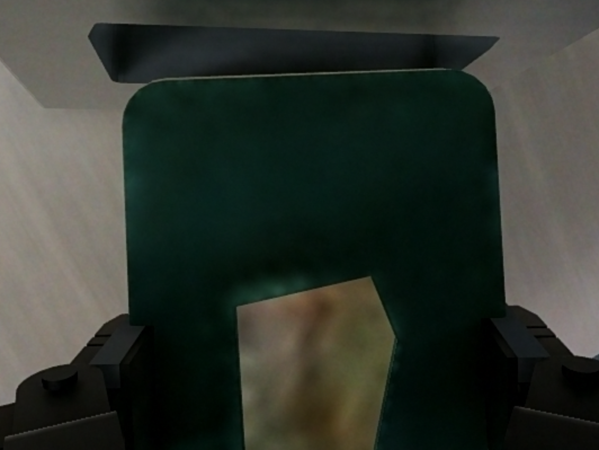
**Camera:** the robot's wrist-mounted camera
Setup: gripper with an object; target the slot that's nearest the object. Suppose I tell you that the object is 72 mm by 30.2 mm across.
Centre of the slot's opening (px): [291, 61]
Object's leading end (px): [303, 77]
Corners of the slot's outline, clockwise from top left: [82, 22], [509, 37], [434, 89], [107, 82]
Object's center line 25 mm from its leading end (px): [308, 198]
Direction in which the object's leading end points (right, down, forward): [-0.04, -1.00, 0.05]
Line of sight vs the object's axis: 82.6°
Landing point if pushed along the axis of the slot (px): [302, 66]
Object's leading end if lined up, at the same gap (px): [291, 72]

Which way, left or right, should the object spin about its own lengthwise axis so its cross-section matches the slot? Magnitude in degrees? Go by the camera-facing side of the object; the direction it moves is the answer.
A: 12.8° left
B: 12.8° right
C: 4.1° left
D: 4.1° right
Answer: B

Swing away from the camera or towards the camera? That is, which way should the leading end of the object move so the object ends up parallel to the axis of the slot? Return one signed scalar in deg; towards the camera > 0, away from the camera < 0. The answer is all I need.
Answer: -9.7

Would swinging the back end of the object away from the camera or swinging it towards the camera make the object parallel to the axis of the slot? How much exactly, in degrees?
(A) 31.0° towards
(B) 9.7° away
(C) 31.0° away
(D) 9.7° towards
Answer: D

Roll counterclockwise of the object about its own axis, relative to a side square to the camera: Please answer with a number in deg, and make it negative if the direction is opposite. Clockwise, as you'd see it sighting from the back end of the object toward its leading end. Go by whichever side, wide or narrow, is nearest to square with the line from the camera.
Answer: 1.2

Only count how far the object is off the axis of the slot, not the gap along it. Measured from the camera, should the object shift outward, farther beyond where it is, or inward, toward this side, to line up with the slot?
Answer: Inward

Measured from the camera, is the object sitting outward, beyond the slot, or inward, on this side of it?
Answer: Outward
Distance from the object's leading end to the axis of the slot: 4.2 mm
